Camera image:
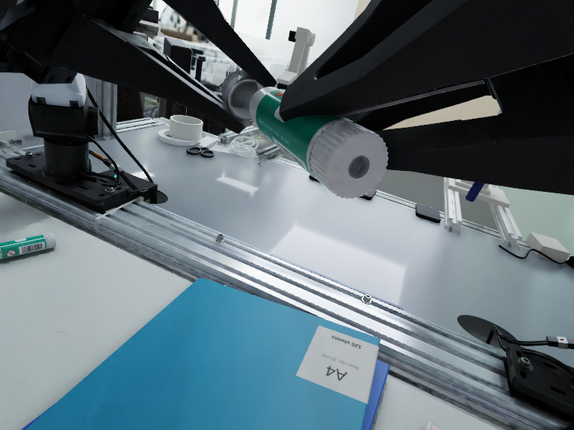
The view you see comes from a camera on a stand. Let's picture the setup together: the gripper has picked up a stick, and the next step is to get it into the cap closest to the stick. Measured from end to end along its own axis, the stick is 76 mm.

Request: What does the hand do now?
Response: Tilt the stick's rear end 4° to the left and 3° toward the bottom of the picture, pivoting on its leading end. Shift the stick 3.7 mm to the left and 2.1 mm toward the bottom of the picture. Then slide it straight in.

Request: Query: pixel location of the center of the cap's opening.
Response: (248, 100)

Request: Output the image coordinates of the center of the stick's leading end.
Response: (266, 106)

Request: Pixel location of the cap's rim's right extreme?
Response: (267, 98)

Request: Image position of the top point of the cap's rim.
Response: (247, 80)

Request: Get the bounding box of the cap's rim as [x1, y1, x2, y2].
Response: [230, 81, 266, 118]

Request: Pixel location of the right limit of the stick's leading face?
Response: (283, 104)

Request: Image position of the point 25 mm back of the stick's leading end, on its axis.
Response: (287, 120)

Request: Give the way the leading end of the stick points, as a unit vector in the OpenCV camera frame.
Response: [-0.37, -0.45, 0.81]

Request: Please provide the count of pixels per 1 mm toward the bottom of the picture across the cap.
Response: 2.2

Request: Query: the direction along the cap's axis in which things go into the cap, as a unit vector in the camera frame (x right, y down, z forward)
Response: [-0.30, -0.51, 0.80]

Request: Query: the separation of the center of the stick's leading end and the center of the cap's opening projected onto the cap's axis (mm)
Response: 18.8

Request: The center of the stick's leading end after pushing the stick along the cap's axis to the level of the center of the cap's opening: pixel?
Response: (256, 95)

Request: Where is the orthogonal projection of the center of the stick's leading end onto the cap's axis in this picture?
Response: (258, 112)
